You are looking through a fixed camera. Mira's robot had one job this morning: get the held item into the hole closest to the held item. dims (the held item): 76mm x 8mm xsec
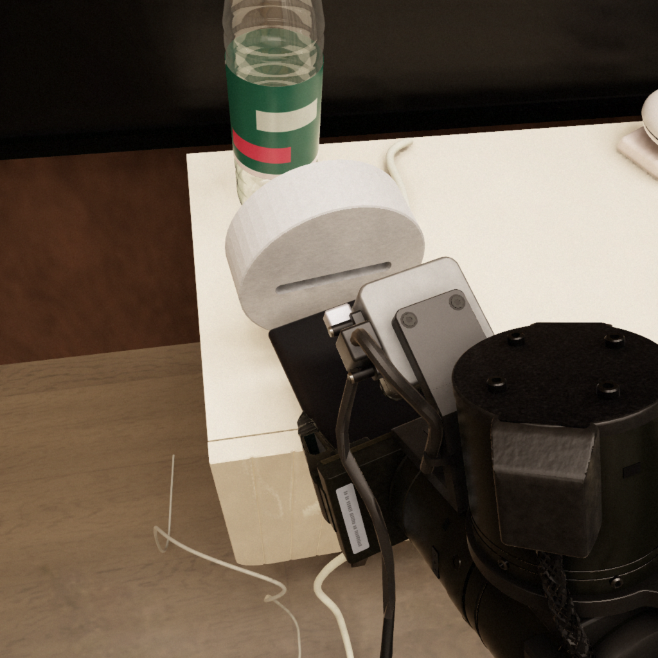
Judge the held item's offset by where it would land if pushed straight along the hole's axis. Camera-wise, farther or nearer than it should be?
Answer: Farther

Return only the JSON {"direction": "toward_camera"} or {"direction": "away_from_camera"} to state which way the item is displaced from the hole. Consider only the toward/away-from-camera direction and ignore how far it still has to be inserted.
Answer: {"direction": "away_from_camera"}

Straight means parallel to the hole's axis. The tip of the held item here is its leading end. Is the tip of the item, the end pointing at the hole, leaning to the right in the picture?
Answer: No

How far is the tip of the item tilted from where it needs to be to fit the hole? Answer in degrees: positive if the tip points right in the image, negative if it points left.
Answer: -6°

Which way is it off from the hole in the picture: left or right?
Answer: Left

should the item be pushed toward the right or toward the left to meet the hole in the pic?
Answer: toward the right

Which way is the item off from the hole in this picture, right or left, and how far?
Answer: Left, 15.6 mm

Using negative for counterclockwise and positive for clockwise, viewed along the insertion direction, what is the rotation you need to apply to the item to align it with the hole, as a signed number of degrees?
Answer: +3°

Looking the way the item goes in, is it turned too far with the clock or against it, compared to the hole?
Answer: Against it

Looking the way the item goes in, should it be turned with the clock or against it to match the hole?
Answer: With it
